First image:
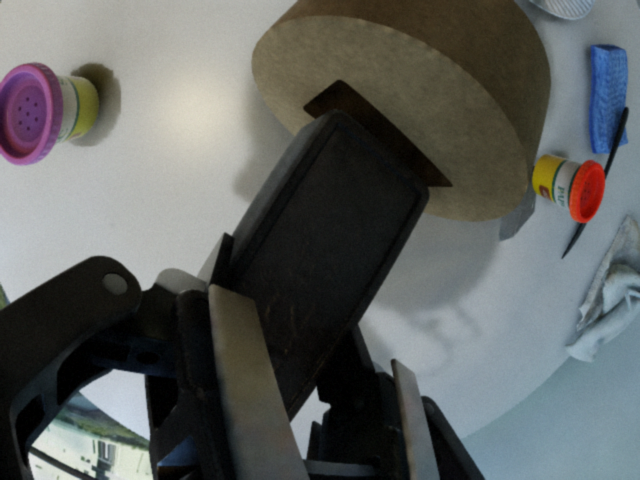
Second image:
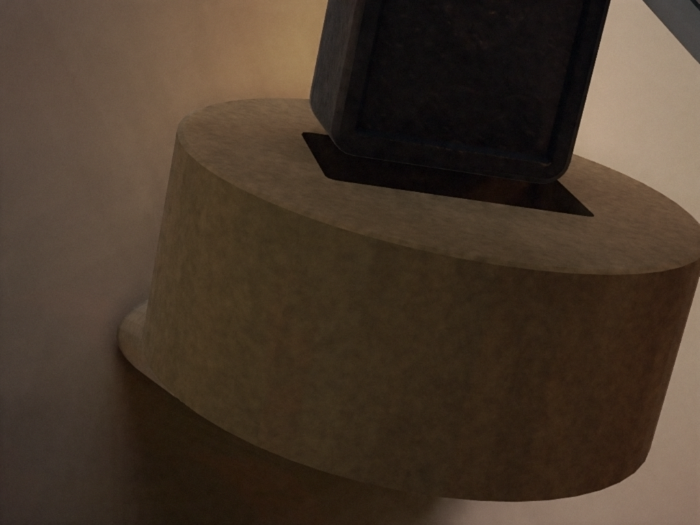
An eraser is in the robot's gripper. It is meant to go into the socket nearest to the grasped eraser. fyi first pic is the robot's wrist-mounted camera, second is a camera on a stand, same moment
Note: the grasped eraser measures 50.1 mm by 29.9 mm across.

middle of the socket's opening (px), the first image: (376, 143)
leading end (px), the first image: (369, 153)
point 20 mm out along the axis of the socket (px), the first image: (349, 187)
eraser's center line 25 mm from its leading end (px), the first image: (336, 207)
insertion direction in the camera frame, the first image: [0.51, -0.86, 0.07]
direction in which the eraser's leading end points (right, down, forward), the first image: [0.52, -0.85, 0.05]
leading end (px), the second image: (431, 152)
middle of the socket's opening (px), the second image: (443, 172)
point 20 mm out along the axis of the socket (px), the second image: (465, 78)
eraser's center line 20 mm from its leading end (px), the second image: (452, 58)
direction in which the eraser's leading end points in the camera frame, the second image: [-0.20, 0.94, 0.29]
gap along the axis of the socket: 3 mm
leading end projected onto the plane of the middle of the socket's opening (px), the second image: (429, 164)
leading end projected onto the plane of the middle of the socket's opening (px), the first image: (372, 148)

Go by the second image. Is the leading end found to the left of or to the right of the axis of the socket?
left

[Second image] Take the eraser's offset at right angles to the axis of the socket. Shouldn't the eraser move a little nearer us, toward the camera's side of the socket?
Yes

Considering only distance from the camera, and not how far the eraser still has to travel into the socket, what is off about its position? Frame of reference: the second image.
It is too far from the camera

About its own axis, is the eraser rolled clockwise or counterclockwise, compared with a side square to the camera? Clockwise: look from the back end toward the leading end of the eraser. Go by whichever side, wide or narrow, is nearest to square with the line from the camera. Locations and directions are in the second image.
counterclockwise

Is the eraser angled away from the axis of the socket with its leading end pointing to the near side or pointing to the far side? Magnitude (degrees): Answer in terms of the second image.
1° to the near side

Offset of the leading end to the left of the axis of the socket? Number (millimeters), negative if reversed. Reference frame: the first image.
0

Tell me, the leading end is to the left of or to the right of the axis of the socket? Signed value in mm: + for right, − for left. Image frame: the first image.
0

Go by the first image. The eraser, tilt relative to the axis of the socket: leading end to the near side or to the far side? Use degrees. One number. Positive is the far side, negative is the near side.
-1

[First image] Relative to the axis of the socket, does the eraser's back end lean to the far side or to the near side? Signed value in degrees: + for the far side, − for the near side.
+1
